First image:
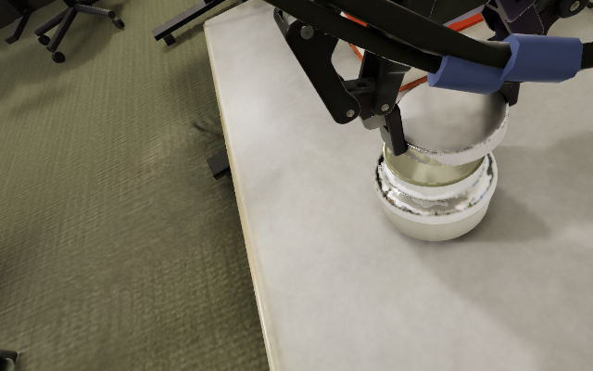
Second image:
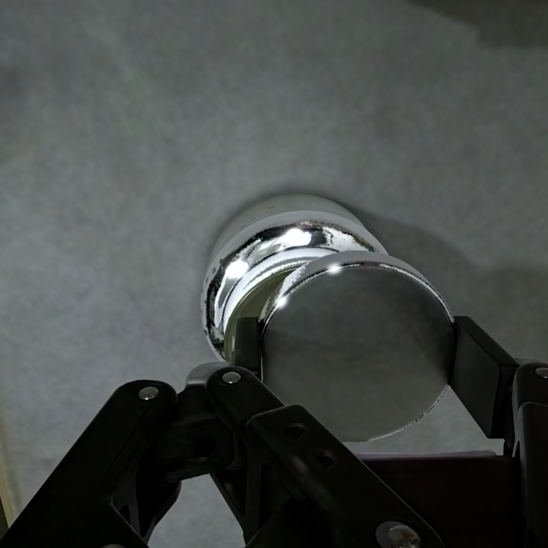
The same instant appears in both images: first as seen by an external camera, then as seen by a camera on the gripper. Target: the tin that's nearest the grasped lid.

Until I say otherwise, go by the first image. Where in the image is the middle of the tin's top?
(431, 145)
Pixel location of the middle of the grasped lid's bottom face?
(446, 125)
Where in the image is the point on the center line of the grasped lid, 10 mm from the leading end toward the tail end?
(446, 113)
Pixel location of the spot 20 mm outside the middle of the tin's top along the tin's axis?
(432, 123)
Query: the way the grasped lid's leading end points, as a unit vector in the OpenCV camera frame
[0.36, 0.56, 0.75]
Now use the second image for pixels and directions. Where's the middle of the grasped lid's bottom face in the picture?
(351, 341)
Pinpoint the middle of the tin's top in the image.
(311, 346)
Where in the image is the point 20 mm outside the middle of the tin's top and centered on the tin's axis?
(320, 380)
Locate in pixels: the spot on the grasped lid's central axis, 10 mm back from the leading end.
(356, 355)
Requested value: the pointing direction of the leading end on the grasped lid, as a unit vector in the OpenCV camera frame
[-0.03, -0.33, 0.94]
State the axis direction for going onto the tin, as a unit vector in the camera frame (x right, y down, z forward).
[-0.07, -0.39, 0.92]
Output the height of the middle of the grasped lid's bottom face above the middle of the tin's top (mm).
6.0 mm
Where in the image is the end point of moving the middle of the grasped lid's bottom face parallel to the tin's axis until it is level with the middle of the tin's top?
(347, 332)
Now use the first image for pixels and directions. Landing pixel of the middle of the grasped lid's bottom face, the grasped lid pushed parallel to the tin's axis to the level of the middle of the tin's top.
(446, 131)
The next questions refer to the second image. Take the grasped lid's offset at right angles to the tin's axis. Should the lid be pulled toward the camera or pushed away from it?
pushed
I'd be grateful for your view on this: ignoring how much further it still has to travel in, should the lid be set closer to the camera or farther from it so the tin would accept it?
farther
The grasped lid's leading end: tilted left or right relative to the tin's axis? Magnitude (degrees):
Right, 1°
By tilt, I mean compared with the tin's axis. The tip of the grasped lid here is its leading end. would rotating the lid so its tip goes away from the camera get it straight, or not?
no
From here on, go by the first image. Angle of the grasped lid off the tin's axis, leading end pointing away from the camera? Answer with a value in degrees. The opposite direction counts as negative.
-2
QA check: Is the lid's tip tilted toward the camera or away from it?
The tip is tilted 2° toward the camera.
